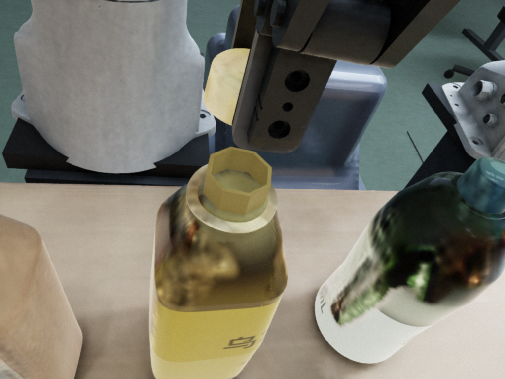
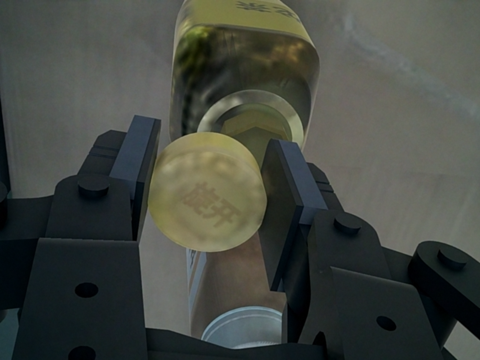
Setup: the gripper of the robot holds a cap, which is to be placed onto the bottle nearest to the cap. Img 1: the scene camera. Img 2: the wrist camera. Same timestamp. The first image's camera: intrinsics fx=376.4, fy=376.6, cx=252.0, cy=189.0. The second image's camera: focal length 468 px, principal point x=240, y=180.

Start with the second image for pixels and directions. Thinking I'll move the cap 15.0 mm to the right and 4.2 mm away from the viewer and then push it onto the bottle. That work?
Yes. It's already straight, so go ahead.
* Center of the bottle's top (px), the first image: x=239, y=170
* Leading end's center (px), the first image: x=244, y=105
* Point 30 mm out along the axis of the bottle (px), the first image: x=257, y=100
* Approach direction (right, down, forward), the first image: [-0.21, 0.66, 0.72]
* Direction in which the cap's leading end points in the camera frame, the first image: [-0.23, 0.67, 0.70]
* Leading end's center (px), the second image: x=206, y=180
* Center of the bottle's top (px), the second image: x=255, y=159
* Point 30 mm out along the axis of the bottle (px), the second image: x=267, y=213
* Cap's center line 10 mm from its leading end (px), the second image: x=205, y=198
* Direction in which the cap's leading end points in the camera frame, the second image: [-0.05, -0.46, 0.88]
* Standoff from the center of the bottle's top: 17.0 mm
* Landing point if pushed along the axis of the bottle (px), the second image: x=205, y=153
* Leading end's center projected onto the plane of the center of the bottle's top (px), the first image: x=236, y=141
